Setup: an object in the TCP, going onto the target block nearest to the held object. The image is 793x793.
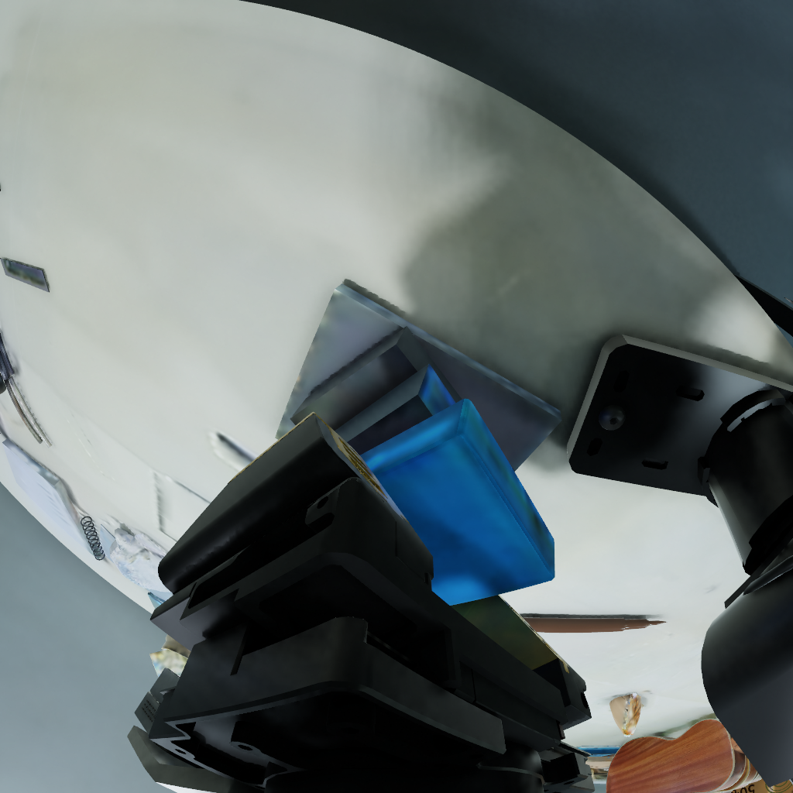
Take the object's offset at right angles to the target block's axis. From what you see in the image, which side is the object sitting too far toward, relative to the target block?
The right
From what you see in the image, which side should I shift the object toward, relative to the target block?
The left
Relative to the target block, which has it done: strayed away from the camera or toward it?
toward
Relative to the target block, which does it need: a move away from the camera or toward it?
away
